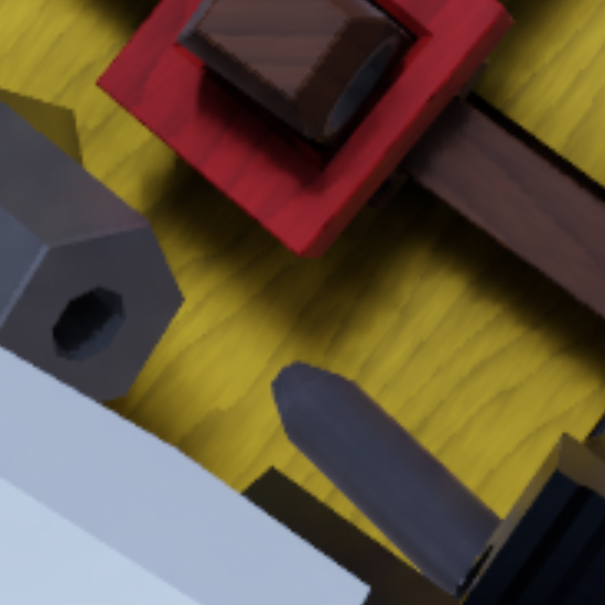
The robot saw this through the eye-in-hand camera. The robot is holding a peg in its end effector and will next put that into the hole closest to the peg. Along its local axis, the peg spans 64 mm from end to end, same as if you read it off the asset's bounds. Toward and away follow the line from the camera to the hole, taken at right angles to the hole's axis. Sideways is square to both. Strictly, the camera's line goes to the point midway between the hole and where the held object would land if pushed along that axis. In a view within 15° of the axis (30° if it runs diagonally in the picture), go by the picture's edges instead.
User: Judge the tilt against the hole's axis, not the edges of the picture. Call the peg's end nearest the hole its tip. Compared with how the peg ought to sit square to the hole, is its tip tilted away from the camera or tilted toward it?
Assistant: Away from the camera
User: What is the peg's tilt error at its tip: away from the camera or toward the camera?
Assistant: The tip is off by 5° away from the camera.
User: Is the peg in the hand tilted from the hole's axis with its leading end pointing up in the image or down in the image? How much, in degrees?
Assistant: 3° up
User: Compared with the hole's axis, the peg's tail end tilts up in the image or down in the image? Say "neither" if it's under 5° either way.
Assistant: neither
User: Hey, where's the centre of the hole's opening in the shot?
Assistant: (89, 324)
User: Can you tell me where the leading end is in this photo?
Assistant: (289, 379)
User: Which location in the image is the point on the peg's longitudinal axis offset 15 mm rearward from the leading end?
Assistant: (386, 472)
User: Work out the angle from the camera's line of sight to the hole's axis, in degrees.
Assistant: 48
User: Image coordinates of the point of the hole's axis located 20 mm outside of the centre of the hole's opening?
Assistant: (215, 435)
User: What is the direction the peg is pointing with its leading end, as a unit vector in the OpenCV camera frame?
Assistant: [-0.60, -0.52, 0.61]
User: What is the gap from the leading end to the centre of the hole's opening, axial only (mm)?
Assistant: 25
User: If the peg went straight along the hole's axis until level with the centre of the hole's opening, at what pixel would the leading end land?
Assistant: (126, 244)
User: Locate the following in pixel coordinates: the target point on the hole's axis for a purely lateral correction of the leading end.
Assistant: (247, 464)
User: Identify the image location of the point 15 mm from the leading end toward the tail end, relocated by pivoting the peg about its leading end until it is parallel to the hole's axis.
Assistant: (399, 470)
